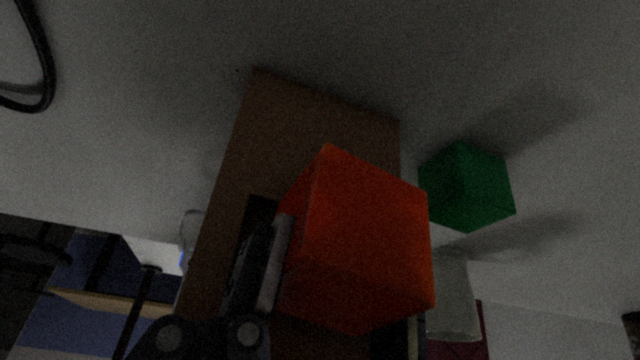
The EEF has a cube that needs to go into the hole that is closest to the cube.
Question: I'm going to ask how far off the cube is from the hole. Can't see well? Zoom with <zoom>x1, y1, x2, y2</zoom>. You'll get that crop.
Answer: <zoom>160, 70, 450, 360</zoom>
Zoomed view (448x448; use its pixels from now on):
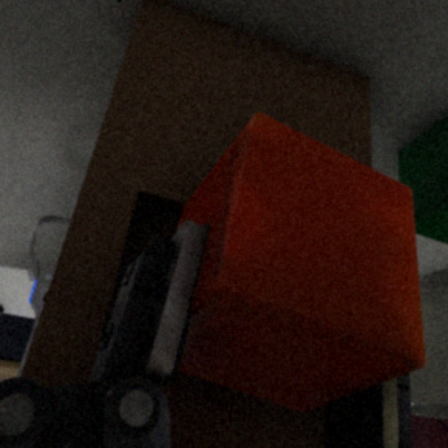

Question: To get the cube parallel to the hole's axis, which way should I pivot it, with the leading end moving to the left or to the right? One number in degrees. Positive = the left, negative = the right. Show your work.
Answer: Leading end at (239, 302)
30 mm back along its center line: (292, 261)
If it were straight, that would be at (281, 272)
The difference has a component of 12.0 px to the right
At about 3.61 px/mm, that's 12.0 / 3.61 = 3.3 mm
Its back end leans asin(3.3 / 30) = 6° that way, so its leading end points to the left
Final answer: -6

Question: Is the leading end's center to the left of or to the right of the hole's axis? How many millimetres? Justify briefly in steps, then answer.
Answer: Leading end at (239, 302), hole at (199, 282)
Gap along the axis ≈ 15.4 mm
Pushed straight in, it lands at (222, 314)
Its miss has a component of 24.5 px to the right
Scale that way ≈ 2.96 px/mm
Offset = 24.5 / 2.96 = 8.3 mm
Final answer: 8.3 mm right

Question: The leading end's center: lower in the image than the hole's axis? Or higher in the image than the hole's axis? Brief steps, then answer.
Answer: Leading end at (239, 302), hole at (199, 282)
Gap along the axis ≈ 15.4 mm
Pushed straight in, it lands at (222, 314)
Its miss has a component of 29.3 px toward the bottom of the picture
Scale that way ≈ 3.07 px/mm
Offset = 29.3 / 3.07 = 9.5 mm
Final answer: lower

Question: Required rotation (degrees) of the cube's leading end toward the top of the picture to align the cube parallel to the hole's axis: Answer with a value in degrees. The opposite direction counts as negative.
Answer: 7

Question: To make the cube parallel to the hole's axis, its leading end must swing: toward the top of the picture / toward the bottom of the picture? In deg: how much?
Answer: 7 deg up

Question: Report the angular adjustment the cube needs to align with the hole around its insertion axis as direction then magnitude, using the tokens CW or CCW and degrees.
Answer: CCW 6

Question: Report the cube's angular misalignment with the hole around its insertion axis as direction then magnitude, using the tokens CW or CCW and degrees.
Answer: CW 6
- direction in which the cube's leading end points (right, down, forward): [-0.46, 0.53, 0.71]
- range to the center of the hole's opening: 17.3 cm
